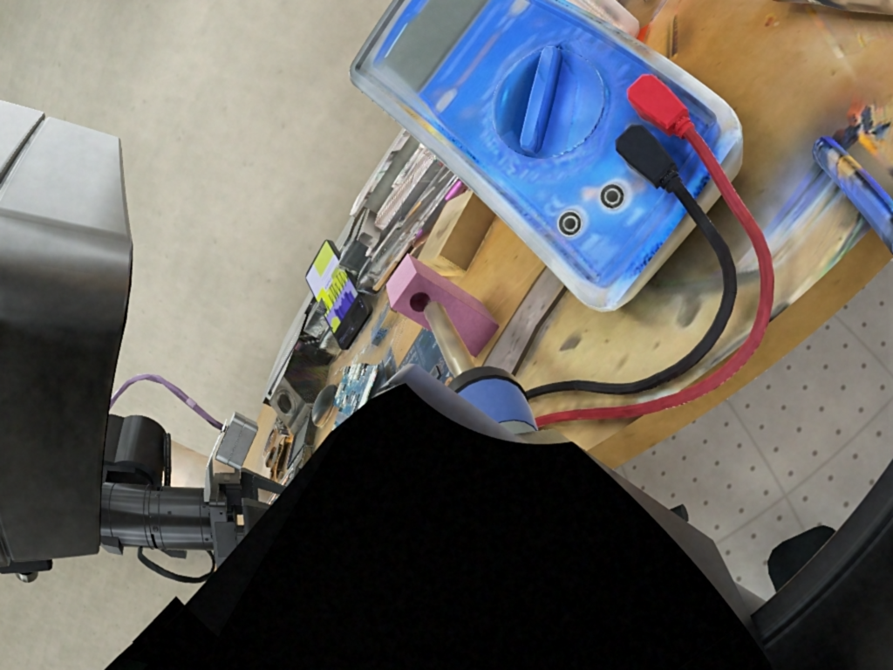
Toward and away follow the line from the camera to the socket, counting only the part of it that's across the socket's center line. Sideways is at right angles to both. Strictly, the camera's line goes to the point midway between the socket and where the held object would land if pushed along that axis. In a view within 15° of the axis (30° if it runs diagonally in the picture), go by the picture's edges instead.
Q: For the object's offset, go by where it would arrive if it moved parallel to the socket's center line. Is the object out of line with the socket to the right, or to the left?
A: right
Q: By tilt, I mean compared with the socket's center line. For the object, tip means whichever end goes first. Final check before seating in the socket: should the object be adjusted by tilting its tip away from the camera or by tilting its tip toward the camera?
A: It should be adjusted by tilting its tip 2° toward the camera.
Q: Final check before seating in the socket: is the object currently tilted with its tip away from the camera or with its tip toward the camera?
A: It is tilted with its tip 2° away from the camera.
